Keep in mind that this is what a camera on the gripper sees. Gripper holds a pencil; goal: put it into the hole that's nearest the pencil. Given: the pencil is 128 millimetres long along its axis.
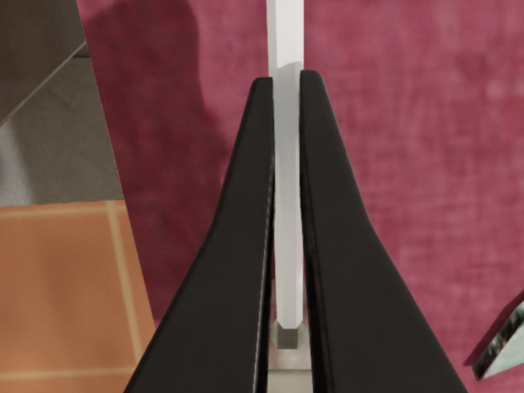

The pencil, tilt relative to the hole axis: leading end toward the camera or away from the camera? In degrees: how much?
1 degree away

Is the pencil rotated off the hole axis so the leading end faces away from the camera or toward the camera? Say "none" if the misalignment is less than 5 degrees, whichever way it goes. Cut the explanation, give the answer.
none

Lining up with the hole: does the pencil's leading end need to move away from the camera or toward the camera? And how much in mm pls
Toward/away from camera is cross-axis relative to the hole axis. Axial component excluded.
3.4 mm toward

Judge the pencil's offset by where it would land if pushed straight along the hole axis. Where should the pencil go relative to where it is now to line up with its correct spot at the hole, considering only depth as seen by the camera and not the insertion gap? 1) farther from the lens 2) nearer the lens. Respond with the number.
2

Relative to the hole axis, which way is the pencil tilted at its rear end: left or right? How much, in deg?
1 degree left

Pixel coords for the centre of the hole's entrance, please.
x=288, y=332

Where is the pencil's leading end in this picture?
x=289, y=319

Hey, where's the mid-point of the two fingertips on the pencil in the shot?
x=286, y=90

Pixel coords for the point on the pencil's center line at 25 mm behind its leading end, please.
x=288, y=246

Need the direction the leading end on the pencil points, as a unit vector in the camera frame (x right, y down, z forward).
[0.03, 0.77, 0.64]

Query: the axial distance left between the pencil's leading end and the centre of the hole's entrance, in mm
0.6

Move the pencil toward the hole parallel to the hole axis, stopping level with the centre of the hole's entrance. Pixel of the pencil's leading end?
x=289, y=321
